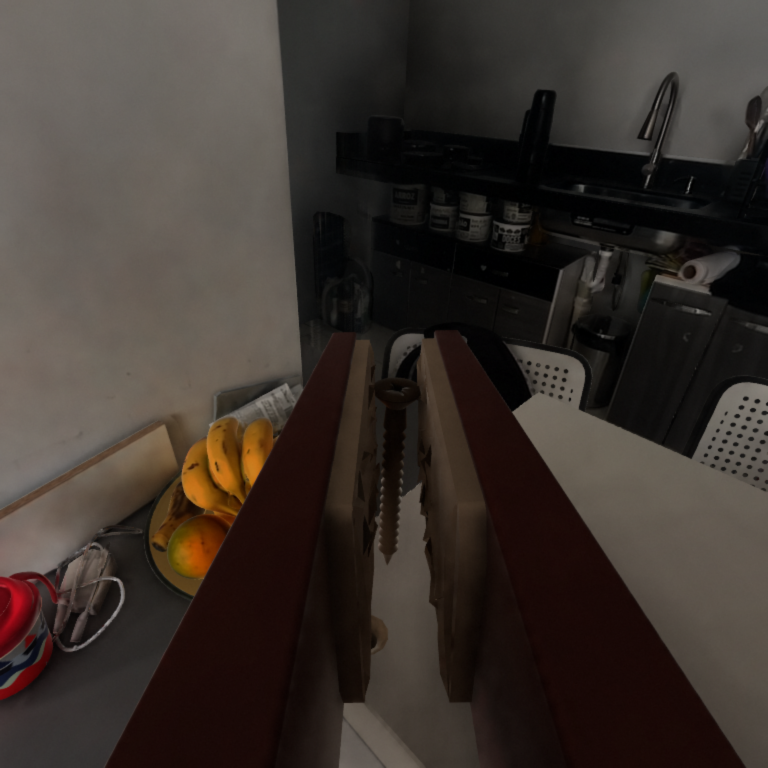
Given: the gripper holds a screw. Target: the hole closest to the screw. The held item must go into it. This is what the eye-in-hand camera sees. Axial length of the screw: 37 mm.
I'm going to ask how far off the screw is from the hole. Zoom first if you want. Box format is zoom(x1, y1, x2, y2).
zoom(230, 430, 560, 760)
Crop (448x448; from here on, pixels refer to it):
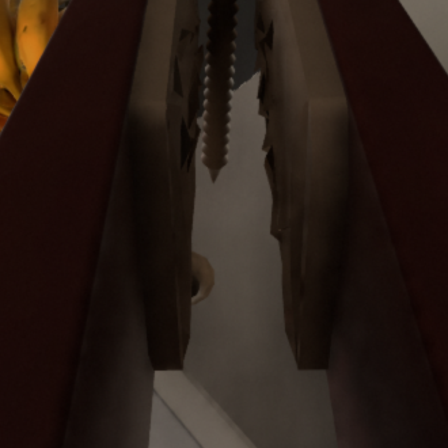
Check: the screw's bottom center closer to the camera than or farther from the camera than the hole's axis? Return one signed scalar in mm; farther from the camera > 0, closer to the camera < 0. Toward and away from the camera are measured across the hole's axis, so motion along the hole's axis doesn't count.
+4
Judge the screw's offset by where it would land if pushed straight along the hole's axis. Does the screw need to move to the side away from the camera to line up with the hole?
No
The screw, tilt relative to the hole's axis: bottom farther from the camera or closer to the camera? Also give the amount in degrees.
closer, 5°
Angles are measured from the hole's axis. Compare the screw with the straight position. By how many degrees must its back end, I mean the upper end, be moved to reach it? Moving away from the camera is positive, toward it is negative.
-5°
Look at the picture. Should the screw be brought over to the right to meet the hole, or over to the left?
left
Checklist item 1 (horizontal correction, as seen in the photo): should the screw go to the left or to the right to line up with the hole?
Left
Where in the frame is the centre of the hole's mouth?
(187, 277)
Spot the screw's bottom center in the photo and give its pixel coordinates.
(213, 184)
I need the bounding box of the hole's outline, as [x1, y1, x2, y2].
[164, 255, 210, 300]
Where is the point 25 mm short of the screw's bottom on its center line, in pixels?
(221, 31)
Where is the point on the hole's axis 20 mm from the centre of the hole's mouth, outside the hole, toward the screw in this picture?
(190, 187)
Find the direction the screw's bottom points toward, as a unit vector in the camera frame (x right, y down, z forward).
[-0.04, 0.89, 0.46]
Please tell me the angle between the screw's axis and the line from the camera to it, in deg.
42°
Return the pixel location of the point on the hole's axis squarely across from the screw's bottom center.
(189, 212)
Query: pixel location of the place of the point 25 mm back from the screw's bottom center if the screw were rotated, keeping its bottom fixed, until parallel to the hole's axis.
(222, 43)
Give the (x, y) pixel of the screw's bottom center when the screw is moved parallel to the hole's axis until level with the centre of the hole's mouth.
(209, 249)
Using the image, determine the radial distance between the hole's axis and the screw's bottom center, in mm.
5 mm
